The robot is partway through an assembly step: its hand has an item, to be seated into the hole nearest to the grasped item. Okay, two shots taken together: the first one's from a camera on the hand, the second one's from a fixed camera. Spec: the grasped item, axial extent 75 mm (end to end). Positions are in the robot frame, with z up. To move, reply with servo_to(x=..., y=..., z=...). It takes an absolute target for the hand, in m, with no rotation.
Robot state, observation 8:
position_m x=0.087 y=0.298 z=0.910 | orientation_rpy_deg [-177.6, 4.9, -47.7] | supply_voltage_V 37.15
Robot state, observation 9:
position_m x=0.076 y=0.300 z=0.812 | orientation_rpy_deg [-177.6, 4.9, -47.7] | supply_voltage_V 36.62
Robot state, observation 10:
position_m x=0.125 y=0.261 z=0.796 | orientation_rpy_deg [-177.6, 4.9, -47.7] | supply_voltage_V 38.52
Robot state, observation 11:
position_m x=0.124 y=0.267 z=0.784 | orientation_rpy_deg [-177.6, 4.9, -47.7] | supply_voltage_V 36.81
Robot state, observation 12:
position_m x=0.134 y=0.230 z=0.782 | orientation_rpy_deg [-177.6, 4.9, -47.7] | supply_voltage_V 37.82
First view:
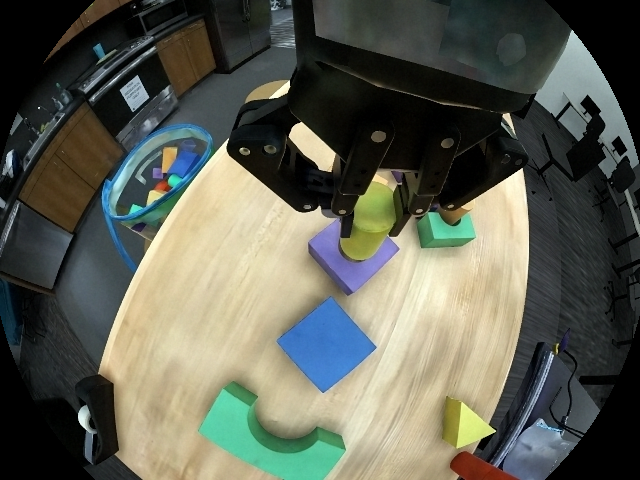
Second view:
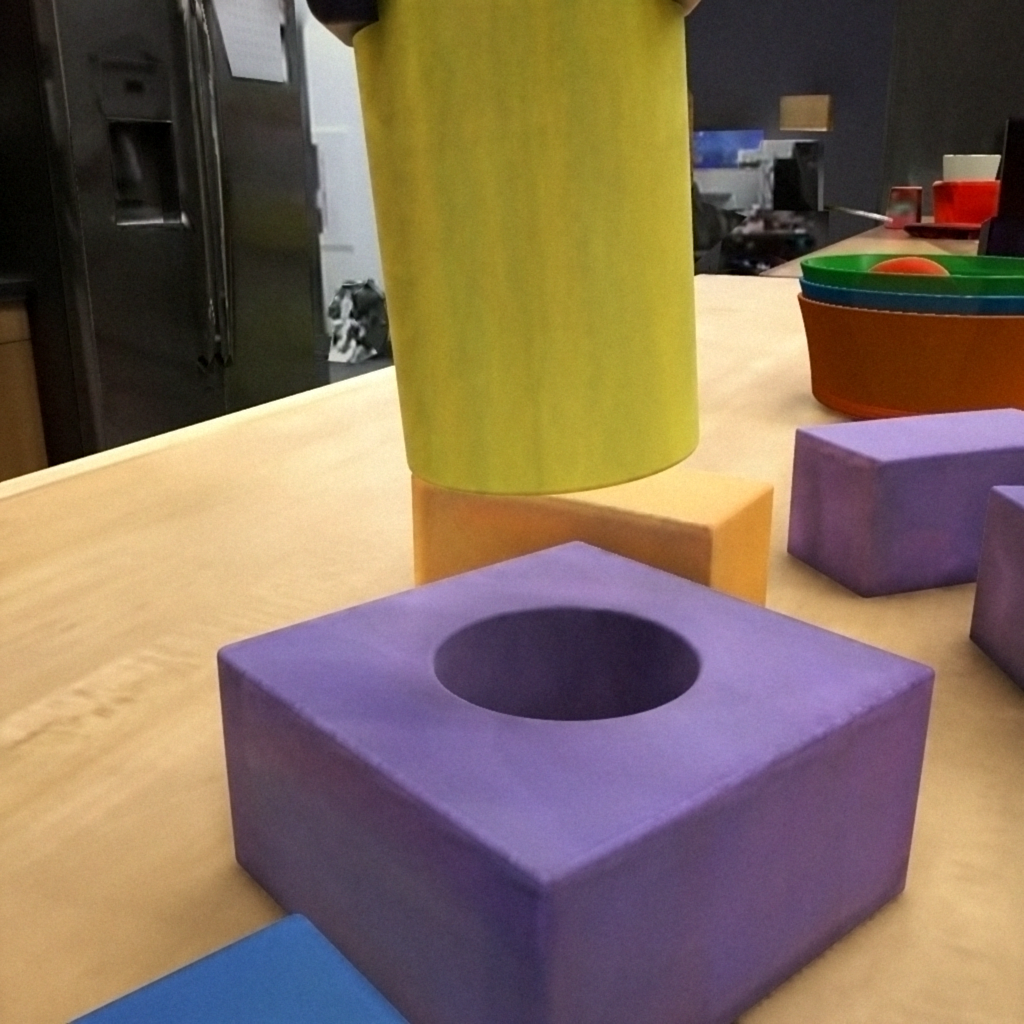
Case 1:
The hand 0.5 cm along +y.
servo_to(x=0.134, y=0.235, z=0.782)
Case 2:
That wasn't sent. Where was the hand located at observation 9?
x=0.076 y=0.300 z=0.812
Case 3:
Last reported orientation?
[-177.6, 4.9, -47.7]
